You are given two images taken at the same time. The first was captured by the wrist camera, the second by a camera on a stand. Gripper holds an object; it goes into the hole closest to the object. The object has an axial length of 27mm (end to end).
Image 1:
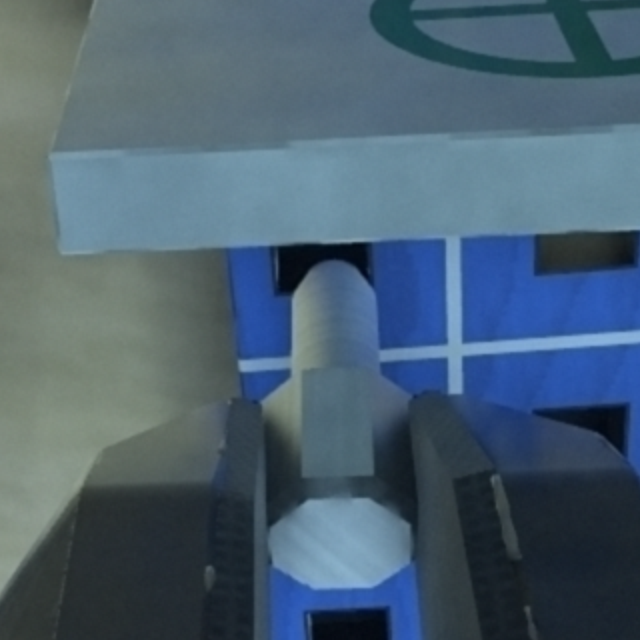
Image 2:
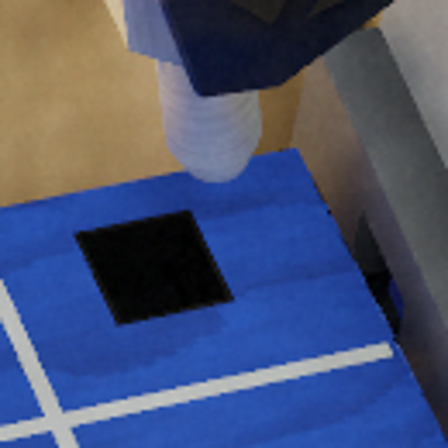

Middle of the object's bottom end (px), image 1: (333, 278)
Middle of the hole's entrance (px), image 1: (320, 248)
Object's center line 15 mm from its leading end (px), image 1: (337, 415)
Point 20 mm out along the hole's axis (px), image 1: (328, 371)
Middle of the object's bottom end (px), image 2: (216, 160)
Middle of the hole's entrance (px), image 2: (153, 267)
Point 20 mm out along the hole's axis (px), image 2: (190, 64)
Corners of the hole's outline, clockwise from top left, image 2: (79, 235), (186, 214), (228, 298), (120, 321)
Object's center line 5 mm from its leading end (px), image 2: (210, 111)
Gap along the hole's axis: 0.0108 m
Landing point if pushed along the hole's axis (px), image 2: (195, 268)
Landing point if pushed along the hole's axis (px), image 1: (328, 217)
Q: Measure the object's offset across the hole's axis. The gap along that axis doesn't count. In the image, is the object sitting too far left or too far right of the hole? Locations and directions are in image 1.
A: Right
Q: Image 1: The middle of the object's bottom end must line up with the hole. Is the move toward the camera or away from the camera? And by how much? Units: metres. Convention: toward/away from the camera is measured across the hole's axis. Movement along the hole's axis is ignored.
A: 0.0027 m away
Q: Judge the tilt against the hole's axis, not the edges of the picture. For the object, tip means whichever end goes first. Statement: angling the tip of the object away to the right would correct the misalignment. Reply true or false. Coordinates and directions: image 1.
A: false
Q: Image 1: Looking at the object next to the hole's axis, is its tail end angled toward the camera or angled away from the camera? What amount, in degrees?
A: 12 degrees away
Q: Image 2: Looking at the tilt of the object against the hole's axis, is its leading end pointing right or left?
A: Right
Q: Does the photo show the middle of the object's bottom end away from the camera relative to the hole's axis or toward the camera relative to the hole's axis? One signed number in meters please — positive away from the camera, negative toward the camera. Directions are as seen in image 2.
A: +0.0006
